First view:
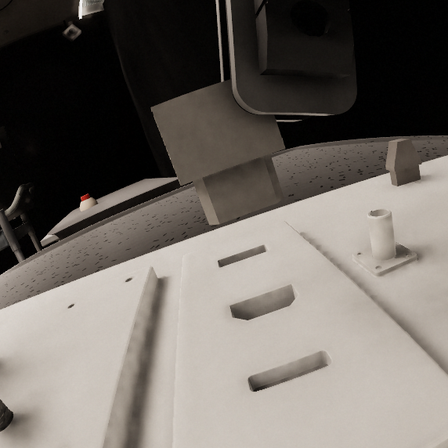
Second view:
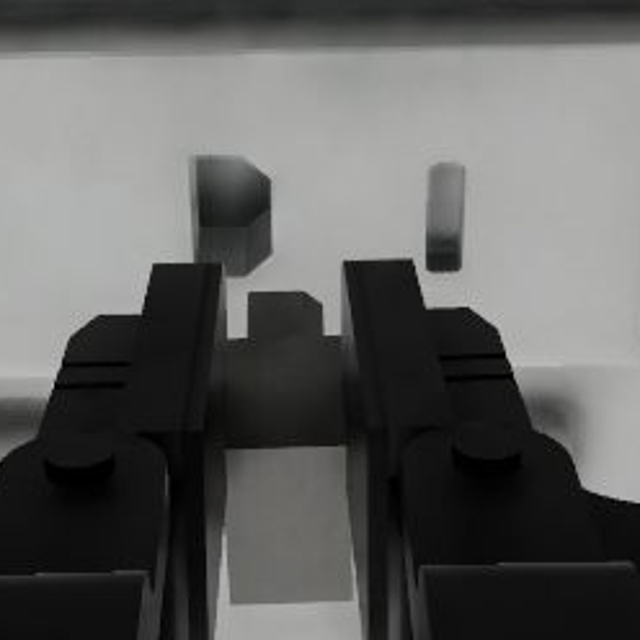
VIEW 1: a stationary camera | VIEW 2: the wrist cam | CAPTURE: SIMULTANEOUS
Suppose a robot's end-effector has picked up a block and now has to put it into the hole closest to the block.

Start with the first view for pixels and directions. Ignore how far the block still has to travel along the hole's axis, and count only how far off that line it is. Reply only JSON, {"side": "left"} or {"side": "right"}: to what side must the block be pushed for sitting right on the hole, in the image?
{"side": "left"}

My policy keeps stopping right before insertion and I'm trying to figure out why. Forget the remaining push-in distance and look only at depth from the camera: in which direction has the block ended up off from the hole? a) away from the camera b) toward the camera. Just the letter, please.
b
